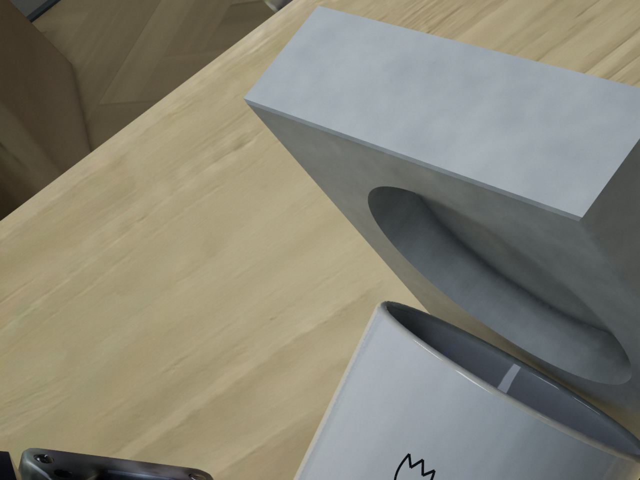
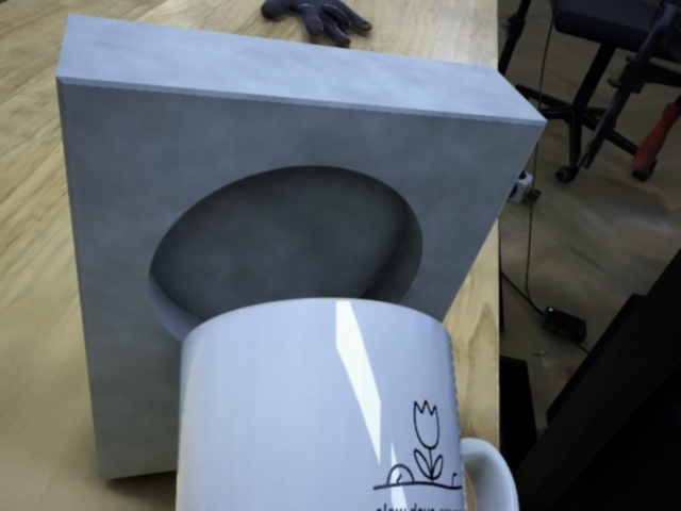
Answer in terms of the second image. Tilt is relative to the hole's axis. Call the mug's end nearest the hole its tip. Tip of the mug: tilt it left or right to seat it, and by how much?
Left by 14°
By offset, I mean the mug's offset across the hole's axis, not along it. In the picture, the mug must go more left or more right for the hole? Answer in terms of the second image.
More left
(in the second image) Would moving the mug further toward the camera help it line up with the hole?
Yes
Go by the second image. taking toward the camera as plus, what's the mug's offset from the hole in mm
-20 mm
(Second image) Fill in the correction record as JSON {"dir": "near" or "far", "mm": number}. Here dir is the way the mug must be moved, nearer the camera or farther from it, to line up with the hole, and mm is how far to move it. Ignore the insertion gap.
{"dir": "near", "mm": 20}
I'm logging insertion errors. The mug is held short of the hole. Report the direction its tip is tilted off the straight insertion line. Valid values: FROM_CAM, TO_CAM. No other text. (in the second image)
TO_CAM
